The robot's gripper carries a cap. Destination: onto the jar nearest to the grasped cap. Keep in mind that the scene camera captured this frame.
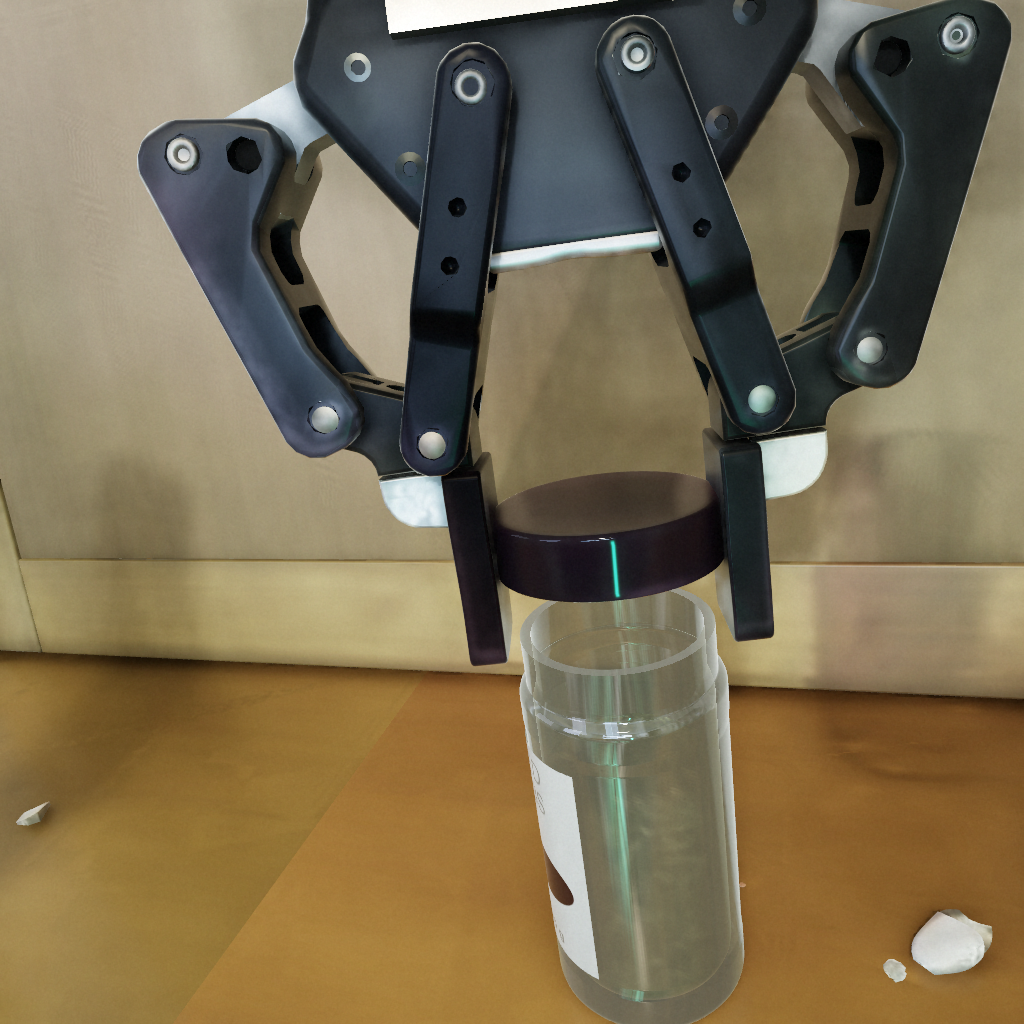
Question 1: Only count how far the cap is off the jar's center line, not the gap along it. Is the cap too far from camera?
Yes
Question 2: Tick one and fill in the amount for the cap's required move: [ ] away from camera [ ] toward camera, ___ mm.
Toward camera, 1.8 mm
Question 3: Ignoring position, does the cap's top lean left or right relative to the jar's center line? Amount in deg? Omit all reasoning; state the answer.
0 degrees
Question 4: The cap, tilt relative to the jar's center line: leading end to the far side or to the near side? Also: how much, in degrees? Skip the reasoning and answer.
near side, 5 degrees
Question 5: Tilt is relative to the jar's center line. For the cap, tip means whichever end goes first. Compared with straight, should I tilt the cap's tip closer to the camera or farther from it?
Farther from the camera.
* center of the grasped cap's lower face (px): (609, 559)
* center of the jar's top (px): (616, 624)
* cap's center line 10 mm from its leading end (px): (604, 510)
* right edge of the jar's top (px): (715, 615)
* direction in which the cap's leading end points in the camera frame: [0.13, 0.95, 0.27]
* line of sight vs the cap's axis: 71 degrees
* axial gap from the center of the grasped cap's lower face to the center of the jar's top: 13.3 mm
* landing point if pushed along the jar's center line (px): (616, 620)
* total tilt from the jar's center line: 5 degrees
